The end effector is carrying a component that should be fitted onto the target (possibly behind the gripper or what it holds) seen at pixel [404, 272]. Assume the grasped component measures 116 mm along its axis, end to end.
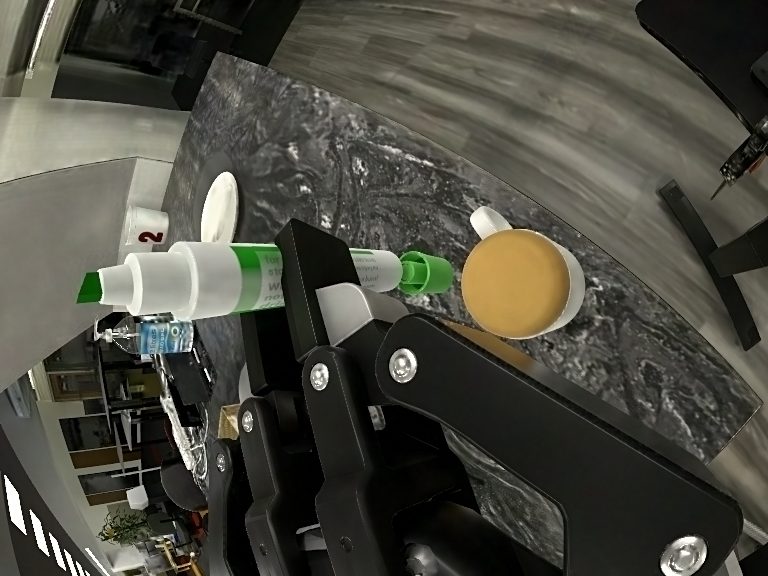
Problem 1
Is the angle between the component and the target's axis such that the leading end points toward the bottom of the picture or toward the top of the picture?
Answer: up

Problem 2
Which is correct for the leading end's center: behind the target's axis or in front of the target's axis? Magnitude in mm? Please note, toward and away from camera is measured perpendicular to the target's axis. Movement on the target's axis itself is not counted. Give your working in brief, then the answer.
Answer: Leading end at [385, 270], target at [404, 272]
Gap along the axis ≈ 4.3 mm
Pushed straight on, it lands at [391, 271]
Its miss has a component of 13.0 px away from the viewer
Scale that way ≈ 1.87 px/mm
Offset = 13.0 / 1.87 = 7.0 mm
=> behind, 7.0 mm

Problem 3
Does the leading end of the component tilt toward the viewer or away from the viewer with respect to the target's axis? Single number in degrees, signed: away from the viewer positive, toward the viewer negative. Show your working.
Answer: Leading end at [385, 270]
50 mm back along its center line: [305, 274]
If it were straight, that would be at [284, 262]
The difference has a component of 19.2 px toward the viewer
At about 1.86 px/mm, that's 19.2 / 1.86 = 10.3 mm
Its tail end leans asin(10.3 / 50) = 12° that way, so its leading end points away from the viewer
=> 12
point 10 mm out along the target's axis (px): [389, 270]
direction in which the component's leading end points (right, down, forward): [0.47, -0.06, 0.88]
